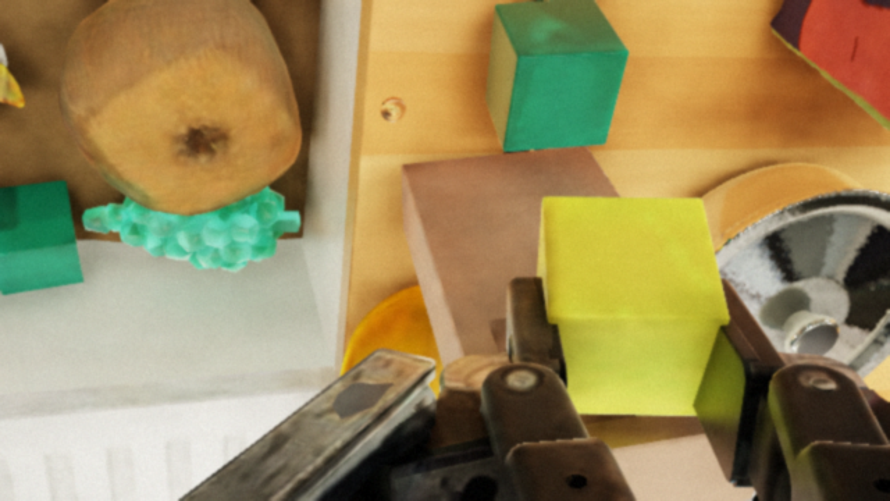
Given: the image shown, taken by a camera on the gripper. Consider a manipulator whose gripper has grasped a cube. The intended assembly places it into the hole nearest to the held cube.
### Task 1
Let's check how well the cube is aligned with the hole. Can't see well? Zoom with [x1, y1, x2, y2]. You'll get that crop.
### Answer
[390, 81, 810, 501]
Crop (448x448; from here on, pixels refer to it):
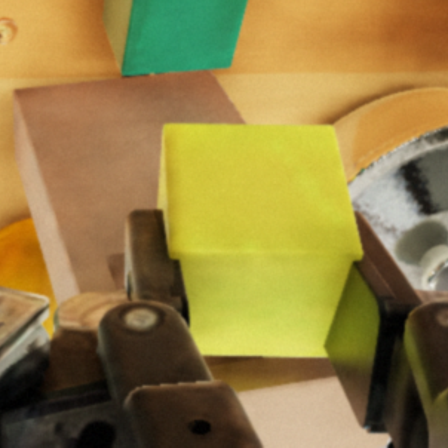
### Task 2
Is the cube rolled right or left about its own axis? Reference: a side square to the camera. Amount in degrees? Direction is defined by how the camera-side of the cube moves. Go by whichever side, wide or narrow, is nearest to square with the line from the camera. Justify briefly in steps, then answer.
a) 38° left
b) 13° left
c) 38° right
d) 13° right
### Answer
Across its leading end, its midline runs from (157, 289) to (317, 292)
Square to the camera, that would run from (158, 275) to (317, 307)
So it's rolled about 13° right
Answer: d
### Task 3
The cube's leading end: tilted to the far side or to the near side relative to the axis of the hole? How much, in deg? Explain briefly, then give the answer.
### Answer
If it were straight, the cube would be seen about 48° from end-on
It's seen about 37° from end-on
Its tail end leans 48 - 37 = 11° to the near side, so its leading end points to the far side
Answer: 11° to the far side
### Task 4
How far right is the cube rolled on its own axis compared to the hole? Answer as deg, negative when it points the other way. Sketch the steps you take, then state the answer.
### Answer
Across its leading end, its midline runs from (157, 289) to (317, 292)
Matched to the hole, that would run from (160, 305) to (312, 276)
So it's rolled about 14° left
Answer: -14
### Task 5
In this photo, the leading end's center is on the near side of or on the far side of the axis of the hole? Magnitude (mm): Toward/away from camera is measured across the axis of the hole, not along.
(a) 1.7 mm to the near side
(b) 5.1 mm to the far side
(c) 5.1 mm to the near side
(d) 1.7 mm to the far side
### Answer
c
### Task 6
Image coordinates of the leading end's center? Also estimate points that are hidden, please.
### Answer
(237, 290)
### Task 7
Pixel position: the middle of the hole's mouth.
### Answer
(209, 298)
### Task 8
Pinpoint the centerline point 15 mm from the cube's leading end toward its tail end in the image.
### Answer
(246, 239)
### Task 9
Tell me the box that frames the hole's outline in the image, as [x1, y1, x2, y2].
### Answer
[104, 234, 326, 375]
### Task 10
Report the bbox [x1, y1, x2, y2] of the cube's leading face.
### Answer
[155, 230, 329, 359]
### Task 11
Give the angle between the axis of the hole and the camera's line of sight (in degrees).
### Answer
47
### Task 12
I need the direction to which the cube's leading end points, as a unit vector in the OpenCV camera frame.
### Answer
[0.03, 0.68, 0.73]
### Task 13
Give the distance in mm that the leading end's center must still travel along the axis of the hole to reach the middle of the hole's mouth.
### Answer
7.8 mm
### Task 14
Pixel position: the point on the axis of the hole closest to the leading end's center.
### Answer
(212, 269)
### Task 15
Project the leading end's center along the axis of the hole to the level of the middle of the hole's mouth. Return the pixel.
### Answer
(232, 320)
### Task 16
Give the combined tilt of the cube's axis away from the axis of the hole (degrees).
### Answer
11
